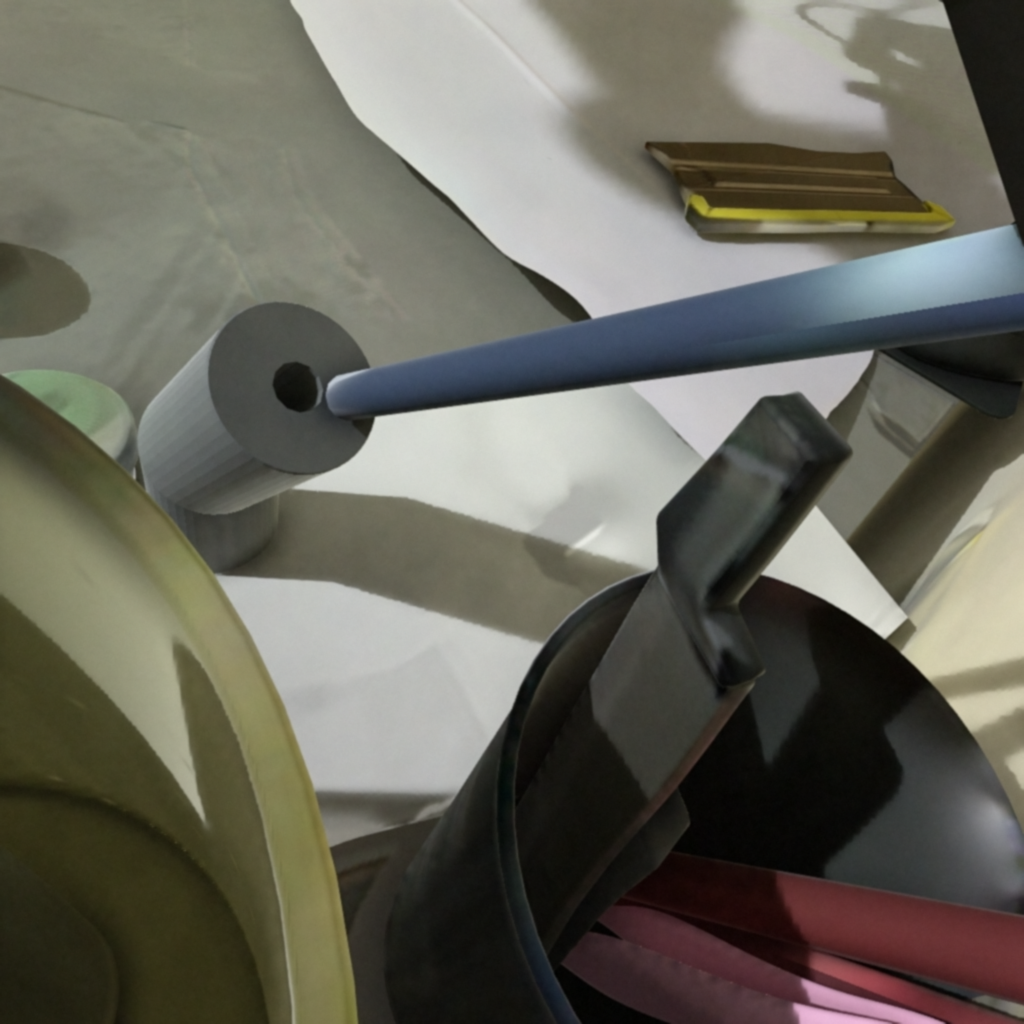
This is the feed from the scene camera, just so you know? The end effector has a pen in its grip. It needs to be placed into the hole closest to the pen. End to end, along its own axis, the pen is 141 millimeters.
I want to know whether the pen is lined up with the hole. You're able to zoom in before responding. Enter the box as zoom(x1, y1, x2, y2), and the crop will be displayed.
zoom(210, 280, 430, 500)
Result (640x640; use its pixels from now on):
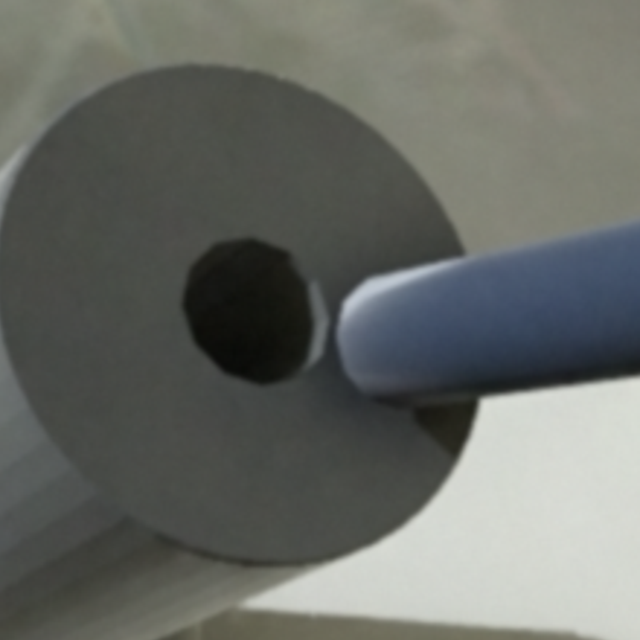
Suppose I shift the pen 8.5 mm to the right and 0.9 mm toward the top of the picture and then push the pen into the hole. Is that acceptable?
No. That move goes the wrong way. Swing the pen's back end 5° to the left and 9° toward the top of the picture, pivoting on its leading end. Shift the pen 8.5 mm to the left and 0.9 mm toward the top of the picture. Then guide it straight in.
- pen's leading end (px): (390, 343)
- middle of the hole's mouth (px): (256, 311)
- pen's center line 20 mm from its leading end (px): (561, 312)
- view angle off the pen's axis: 30°
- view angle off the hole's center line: 28°
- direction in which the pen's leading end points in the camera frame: [-0.67, -0.02, 0.74]
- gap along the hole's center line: 1.6 mm
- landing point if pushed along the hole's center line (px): (379, 349)
